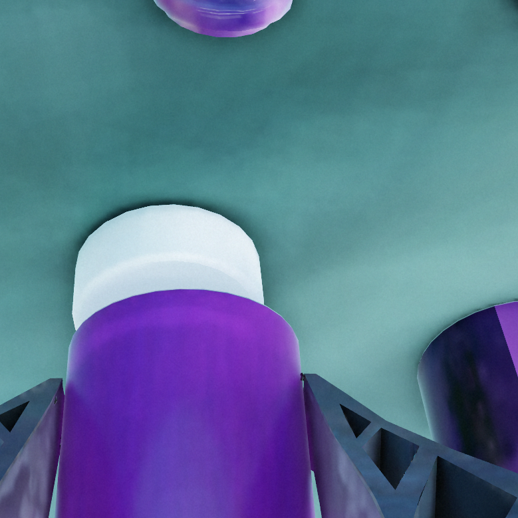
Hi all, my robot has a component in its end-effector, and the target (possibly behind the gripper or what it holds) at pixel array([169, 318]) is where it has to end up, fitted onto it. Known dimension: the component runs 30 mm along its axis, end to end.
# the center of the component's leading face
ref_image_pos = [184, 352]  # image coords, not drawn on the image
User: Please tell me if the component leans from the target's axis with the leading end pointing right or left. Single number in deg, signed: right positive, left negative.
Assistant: 1
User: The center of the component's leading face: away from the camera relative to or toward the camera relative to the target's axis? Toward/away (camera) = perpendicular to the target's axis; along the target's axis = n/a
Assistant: Away
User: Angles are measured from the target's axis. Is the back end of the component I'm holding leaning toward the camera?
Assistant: No.
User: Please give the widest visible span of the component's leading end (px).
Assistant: 229 px
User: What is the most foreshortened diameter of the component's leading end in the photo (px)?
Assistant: 121 px
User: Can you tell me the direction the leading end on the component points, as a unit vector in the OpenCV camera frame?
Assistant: [-0.03, -0.71, 0.71]
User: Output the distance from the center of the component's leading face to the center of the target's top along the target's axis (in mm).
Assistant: 2.7 mm
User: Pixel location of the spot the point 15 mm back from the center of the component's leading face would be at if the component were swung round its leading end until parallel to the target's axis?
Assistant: [188, 467]
